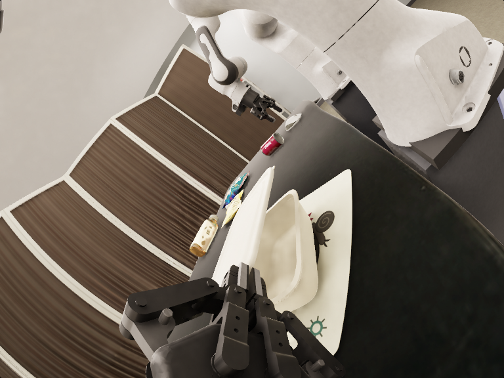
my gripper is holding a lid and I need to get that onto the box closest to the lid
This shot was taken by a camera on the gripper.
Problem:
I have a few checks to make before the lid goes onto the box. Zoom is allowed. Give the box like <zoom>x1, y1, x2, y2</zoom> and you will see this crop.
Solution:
<zoom>140, 98, 420, 378</zoom>
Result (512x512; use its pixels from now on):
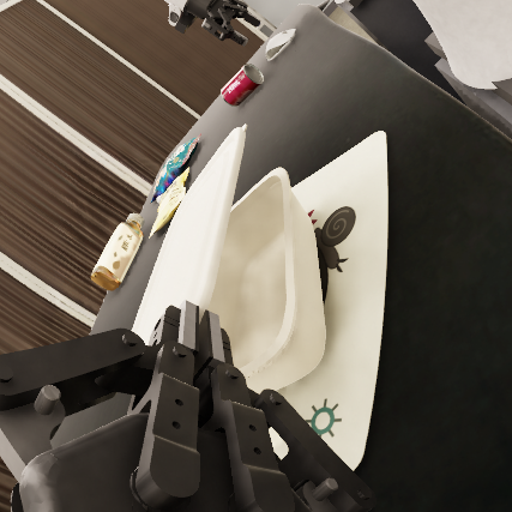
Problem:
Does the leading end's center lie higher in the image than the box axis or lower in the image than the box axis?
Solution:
Lower
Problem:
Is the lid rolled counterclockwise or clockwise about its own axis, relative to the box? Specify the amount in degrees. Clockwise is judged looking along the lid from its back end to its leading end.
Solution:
8° clockwise
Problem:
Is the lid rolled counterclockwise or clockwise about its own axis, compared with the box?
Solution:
Clockwise
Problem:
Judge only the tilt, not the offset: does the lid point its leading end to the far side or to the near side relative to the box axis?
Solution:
Near side
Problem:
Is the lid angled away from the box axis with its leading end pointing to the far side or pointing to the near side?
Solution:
Near side
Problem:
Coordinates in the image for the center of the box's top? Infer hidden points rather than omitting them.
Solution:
[229, 274]
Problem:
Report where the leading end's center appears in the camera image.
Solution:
[188, 251]
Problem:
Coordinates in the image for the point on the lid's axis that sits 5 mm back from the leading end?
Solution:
[181, 248]
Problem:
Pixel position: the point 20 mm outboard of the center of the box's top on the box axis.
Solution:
[207, 260]
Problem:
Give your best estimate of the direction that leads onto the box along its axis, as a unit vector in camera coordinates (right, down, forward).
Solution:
[0.79, 0.58, 0.21]
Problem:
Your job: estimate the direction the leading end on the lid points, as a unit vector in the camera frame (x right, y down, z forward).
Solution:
[0.86, 0.48, 0.15]
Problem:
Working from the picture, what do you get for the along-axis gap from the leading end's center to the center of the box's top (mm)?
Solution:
34
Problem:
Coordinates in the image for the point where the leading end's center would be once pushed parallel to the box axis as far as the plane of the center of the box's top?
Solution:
[227, 277]
